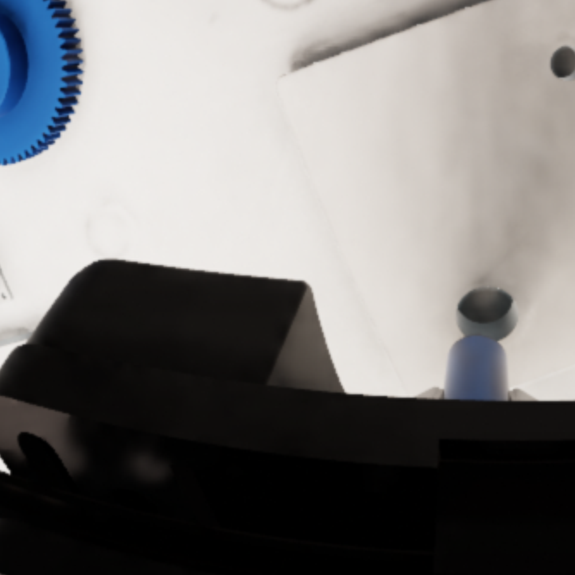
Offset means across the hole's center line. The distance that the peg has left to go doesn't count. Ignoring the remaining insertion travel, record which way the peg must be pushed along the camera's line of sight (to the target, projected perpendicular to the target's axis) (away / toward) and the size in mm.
Toward, 8 mm
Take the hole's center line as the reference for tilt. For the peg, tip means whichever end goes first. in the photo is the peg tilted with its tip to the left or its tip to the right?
right
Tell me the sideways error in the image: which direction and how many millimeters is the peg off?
Left, 4 mm
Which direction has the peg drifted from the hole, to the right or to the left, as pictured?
It has drifted to the left.
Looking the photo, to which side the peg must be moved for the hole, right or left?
Right
